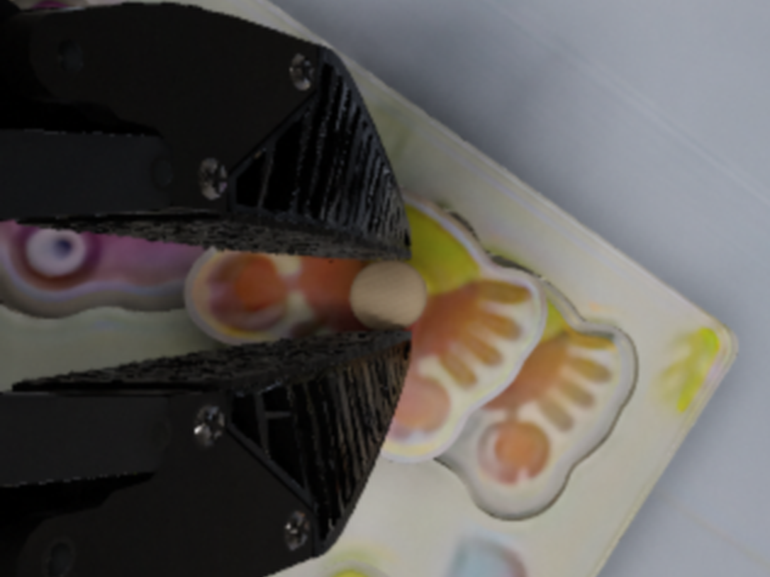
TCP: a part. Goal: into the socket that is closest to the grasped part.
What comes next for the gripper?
Turn the part 2° counterclockwise, as seen from its rear end. Shift the part 1.93 cm right and 1.34 cm toward the bottom of the picture. Then slide it straight in.
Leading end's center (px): (374,300)
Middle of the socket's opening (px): (477,367)
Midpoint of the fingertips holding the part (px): (387,295)
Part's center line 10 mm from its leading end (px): (375,301)
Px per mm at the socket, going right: 5.2
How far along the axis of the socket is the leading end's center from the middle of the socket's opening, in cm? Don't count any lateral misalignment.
Hard to tell when looking along the axis: probably 0.00 to 1.30 cm. A look from the side would help.
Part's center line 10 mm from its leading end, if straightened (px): (375,302)
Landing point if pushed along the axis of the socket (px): (374,300)
